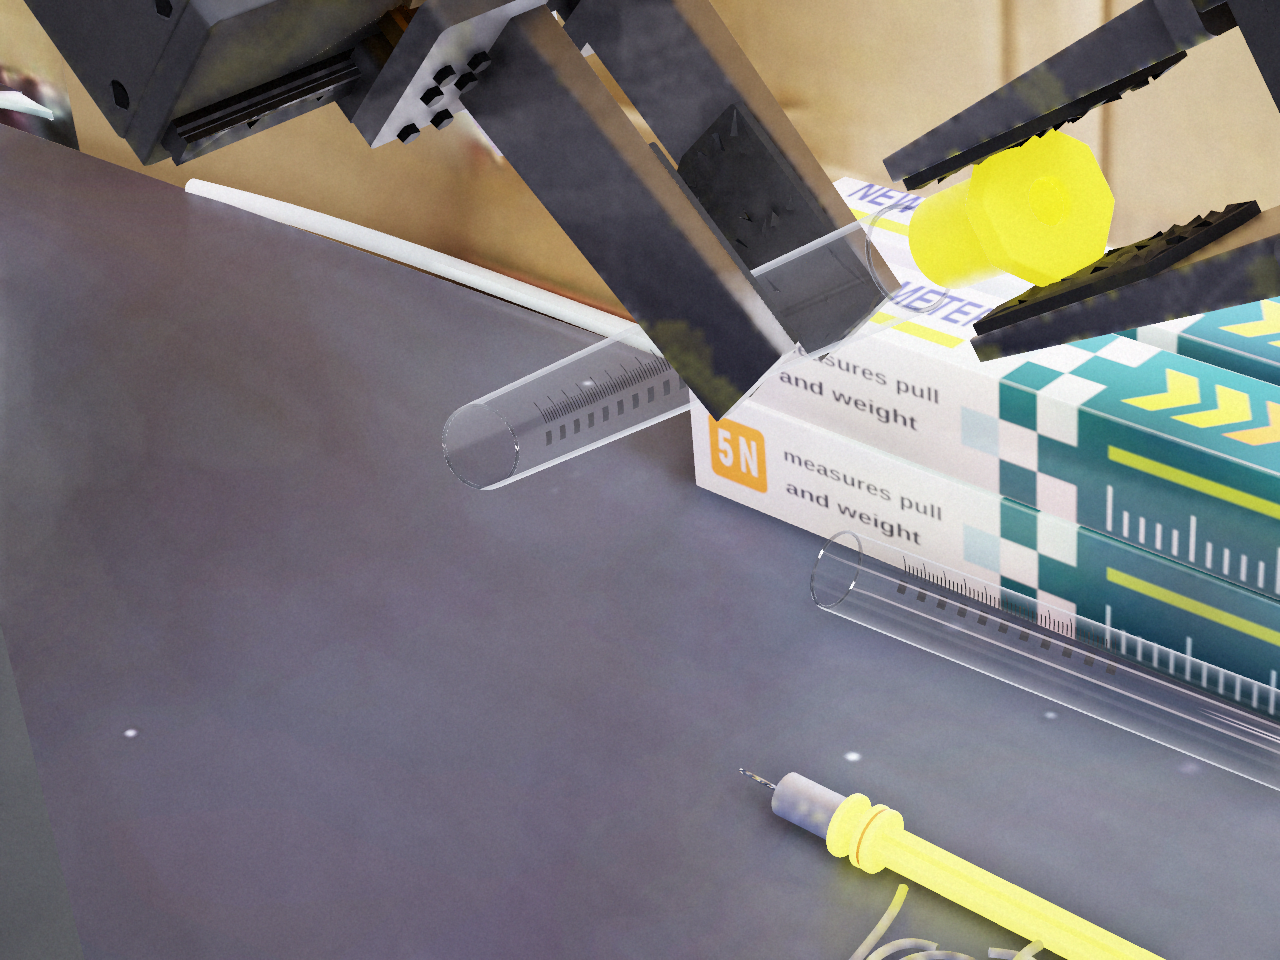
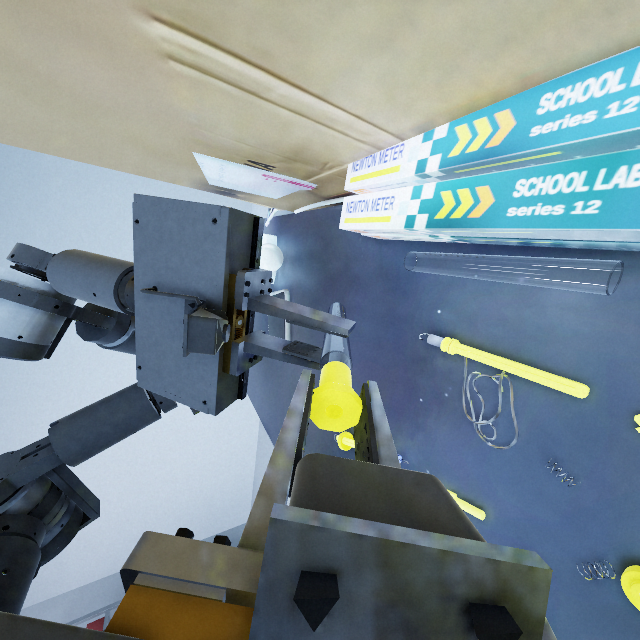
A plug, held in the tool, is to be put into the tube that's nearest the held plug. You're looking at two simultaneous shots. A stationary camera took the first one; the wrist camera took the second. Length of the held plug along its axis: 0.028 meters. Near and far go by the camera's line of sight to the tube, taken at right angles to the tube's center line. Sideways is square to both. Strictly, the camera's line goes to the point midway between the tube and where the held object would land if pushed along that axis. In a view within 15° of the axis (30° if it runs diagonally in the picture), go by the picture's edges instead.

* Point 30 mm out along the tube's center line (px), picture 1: x=1034, y=203
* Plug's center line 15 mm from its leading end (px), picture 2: x=335, y=391
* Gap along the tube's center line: 9.3 mm
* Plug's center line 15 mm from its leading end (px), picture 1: x=1000, y=220
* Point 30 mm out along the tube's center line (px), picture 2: x=335, y=393
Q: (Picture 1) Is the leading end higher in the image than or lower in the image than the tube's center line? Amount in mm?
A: 0.0 mm
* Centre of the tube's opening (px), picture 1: x=911, y=257
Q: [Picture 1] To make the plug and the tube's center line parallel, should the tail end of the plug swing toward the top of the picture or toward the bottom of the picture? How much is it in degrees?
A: Up, 1°
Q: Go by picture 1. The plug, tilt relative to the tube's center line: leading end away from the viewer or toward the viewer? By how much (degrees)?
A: Away, 9°
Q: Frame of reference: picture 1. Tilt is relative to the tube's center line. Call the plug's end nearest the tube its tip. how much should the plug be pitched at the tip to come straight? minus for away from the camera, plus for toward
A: +9°
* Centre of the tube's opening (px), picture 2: x=336, y=366
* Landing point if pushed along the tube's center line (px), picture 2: x=336, y=366
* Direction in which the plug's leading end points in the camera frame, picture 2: [0.08, -0.40, 0.91]
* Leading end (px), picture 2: x=336, y=373
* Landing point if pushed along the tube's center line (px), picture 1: x=911, y=257
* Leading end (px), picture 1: x=948, y=241
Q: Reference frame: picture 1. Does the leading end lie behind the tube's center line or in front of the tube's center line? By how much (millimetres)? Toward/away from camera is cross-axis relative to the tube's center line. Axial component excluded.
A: 0.0 mm
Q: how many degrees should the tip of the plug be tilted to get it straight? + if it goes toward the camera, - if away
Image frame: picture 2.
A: -9°
